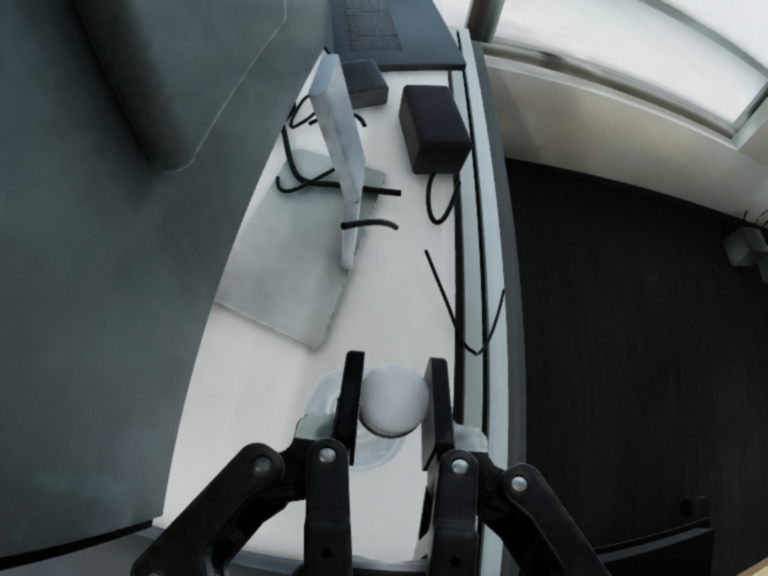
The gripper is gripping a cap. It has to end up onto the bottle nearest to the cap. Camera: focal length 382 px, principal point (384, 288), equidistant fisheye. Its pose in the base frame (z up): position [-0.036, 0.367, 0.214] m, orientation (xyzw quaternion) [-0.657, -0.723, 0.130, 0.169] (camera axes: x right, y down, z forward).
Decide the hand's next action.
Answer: Shift the cap 13 mm left. Then push it straight on.
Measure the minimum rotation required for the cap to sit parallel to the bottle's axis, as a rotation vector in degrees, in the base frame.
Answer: [0, 1, 0]
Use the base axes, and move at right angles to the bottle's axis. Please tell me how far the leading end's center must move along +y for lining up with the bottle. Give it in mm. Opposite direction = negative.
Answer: -13
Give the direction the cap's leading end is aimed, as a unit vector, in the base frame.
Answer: [0.01, 0.00, -1.00]
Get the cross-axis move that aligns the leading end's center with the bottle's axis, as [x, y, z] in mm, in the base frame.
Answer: [1.1, -12.8, 0.0]
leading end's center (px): (390, 404)
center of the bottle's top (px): (356, 410)
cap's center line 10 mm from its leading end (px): (392, 400)
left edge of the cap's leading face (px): (355, 403)
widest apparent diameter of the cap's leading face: 70 px
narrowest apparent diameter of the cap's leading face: 68 px
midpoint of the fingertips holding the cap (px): (394, 368)
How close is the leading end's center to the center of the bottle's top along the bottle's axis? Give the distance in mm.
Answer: Can't tell exactly from nearly end-on: probably 21 to 40 mm. A side view would settle it.
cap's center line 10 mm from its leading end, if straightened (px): (392, 400)
